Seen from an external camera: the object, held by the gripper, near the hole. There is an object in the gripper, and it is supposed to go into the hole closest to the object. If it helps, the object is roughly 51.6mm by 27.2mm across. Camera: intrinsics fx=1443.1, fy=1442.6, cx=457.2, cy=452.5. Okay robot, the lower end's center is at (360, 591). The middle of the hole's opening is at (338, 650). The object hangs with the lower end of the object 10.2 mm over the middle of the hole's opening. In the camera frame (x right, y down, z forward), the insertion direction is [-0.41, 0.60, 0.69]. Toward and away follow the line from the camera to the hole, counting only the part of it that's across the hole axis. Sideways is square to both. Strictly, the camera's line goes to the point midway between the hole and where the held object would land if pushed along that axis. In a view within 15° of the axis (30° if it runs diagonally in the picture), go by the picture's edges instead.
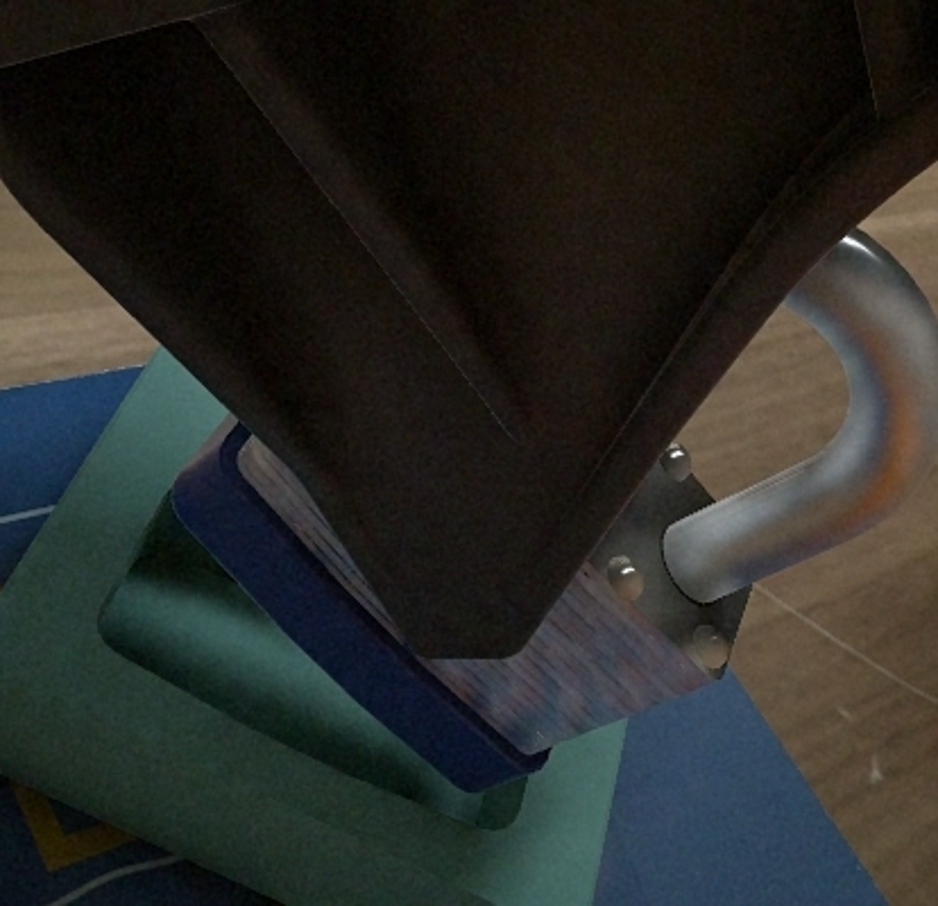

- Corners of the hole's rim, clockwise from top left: (181, 464), (558, 654), (509, 852), (78, 645)
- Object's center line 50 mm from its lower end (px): (677, 413)
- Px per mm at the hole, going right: 8.2
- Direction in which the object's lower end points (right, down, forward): [-0.65, 0.40, 0.64]
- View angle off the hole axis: 38 deg
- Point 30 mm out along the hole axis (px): (435, 509)
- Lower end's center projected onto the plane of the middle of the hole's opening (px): (330, 635)
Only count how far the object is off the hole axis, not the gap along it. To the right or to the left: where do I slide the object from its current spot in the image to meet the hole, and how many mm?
To the right, 2 mm
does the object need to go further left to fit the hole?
no
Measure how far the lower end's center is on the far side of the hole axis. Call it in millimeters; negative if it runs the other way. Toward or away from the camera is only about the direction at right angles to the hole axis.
1
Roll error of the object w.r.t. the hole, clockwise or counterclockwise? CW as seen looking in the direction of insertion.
Clockwise
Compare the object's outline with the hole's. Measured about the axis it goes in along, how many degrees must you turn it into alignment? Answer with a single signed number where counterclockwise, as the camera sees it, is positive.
+8 degrees
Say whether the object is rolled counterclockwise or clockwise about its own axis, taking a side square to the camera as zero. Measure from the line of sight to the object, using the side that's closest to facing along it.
Counterclockwise
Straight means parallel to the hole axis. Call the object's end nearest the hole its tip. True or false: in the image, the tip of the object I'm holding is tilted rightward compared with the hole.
False
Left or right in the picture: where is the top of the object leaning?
Right
